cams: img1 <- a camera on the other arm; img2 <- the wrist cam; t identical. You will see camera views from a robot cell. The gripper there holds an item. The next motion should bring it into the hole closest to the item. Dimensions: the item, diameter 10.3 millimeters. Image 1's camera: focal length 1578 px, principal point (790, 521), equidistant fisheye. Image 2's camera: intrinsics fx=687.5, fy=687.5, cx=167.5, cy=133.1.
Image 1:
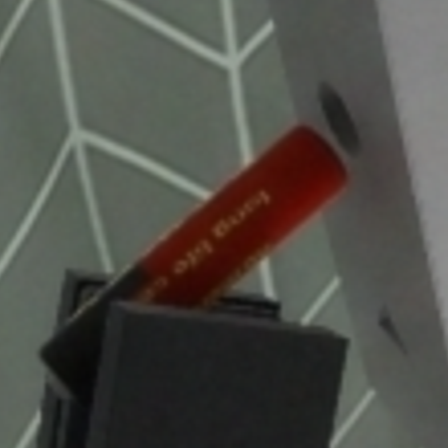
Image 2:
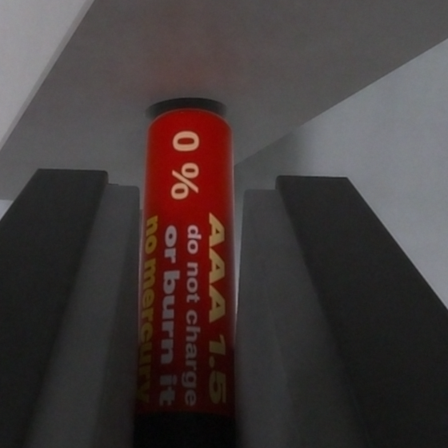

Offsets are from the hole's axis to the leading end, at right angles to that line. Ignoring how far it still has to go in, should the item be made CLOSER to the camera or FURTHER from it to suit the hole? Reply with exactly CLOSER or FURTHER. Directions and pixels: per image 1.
CLOSER
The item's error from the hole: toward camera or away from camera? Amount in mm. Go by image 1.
Away from camera, 1 mm.
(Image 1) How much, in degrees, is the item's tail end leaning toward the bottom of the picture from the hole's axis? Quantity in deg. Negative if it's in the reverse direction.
13
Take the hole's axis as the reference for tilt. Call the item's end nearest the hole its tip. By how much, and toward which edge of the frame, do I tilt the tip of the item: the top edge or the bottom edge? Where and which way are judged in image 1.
13° toward the bottom edge
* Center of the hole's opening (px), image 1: (339, 120)
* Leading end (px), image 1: (326, 151)
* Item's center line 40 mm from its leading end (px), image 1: (82, 365)
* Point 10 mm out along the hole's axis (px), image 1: (268, 155)
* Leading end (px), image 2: (190, 127)
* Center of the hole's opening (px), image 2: (186, 114)
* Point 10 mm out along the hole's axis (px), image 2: (189, 190)
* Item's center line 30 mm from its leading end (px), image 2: (185, 384)
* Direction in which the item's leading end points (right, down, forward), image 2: [0.03, -0.85, 0.53]
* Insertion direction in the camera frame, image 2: [-0.04, -0.94, 0.34]
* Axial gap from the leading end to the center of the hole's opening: 3 mm
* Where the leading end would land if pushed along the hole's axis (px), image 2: (188, 105)
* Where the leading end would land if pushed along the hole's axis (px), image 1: (346, 141)
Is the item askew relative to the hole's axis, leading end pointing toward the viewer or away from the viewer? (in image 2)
Away
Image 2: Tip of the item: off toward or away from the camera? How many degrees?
Away, 12°
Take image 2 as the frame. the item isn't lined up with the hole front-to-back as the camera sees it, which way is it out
forward, toward the camera
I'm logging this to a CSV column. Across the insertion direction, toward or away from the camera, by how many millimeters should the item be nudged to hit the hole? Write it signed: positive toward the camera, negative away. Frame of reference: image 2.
-3
